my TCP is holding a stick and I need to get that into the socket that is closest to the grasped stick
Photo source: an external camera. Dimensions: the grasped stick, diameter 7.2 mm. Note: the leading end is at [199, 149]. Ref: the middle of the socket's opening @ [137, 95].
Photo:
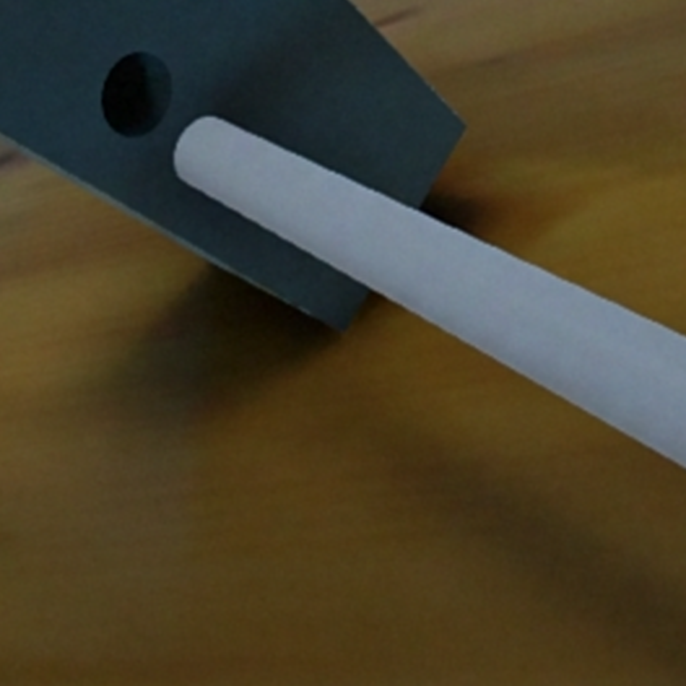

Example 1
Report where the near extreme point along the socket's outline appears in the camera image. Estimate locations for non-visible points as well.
[104, 83]

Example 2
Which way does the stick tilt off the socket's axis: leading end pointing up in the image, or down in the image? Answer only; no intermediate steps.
Up

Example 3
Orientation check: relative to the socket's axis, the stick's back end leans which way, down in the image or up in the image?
Down

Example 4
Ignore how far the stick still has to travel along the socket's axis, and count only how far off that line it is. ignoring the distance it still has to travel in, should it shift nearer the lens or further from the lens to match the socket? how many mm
nearer the lens, 5.7 mm

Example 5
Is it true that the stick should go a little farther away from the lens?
No

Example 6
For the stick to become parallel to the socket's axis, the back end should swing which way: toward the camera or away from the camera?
Toward

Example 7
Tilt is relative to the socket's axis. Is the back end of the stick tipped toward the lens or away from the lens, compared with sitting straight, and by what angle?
Away from the lens, 5°

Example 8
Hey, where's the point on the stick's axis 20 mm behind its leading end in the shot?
[342, 223]

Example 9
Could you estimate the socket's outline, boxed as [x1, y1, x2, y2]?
[101, 51, 172, 137]

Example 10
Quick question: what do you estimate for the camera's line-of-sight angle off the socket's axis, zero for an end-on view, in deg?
35

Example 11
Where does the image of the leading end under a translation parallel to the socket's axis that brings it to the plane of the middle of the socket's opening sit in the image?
[167, 137]

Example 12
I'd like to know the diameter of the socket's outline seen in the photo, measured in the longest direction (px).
87

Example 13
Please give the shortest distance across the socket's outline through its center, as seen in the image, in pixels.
68

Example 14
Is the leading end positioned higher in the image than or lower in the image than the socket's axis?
Lower
